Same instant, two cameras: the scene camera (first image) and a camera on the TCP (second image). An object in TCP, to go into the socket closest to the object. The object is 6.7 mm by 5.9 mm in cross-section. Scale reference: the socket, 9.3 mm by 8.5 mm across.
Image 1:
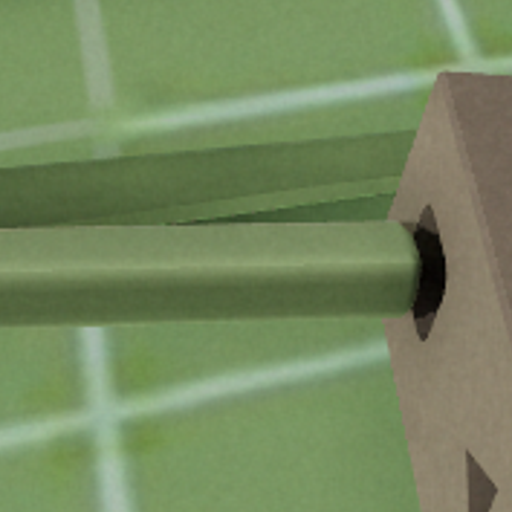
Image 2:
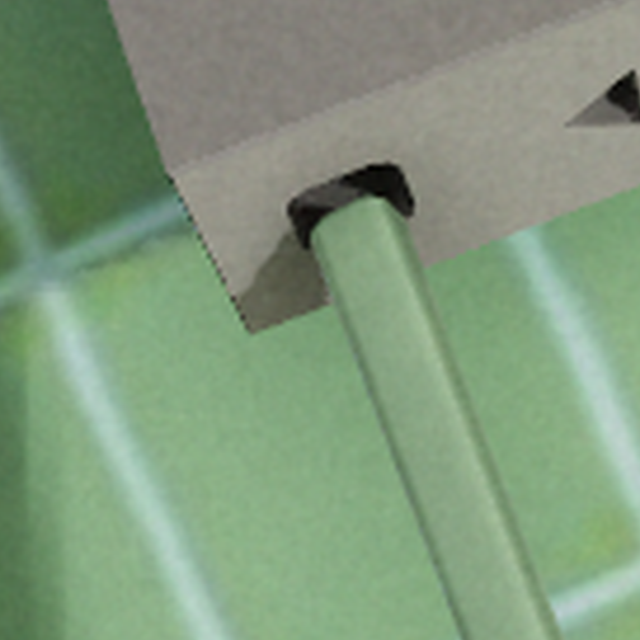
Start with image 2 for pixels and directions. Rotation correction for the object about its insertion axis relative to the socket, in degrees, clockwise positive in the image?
+13.0

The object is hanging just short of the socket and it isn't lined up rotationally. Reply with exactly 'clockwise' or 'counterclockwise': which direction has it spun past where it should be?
counterclockwise

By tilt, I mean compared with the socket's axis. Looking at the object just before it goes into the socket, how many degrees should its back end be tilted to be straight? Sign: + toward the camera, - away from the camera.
+3.6°
